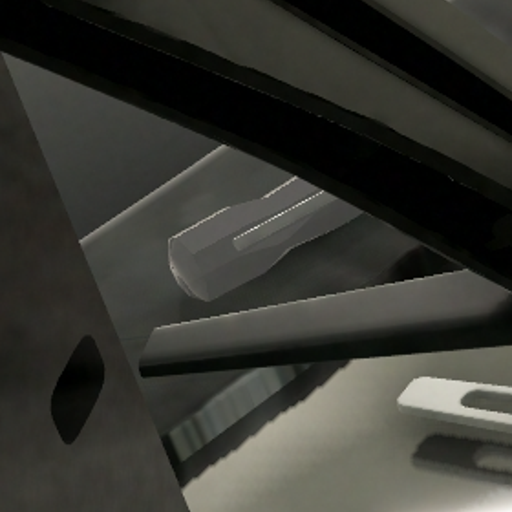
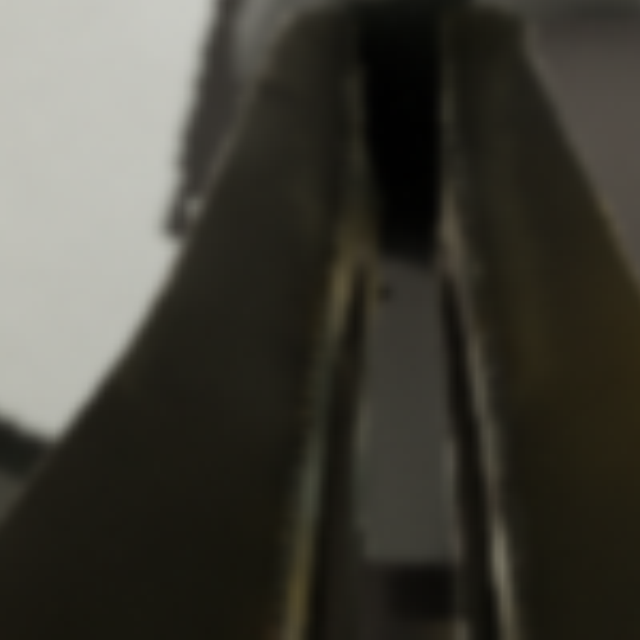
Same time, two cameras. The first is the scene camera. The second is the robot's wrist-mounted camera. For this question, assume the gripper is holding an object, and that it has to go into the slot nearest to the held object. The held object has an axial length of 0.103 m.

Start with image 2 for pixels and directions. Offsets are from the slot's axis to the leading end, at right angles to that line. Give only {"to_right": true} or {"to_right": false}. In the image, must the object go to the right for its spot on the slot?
{"to_right": true}
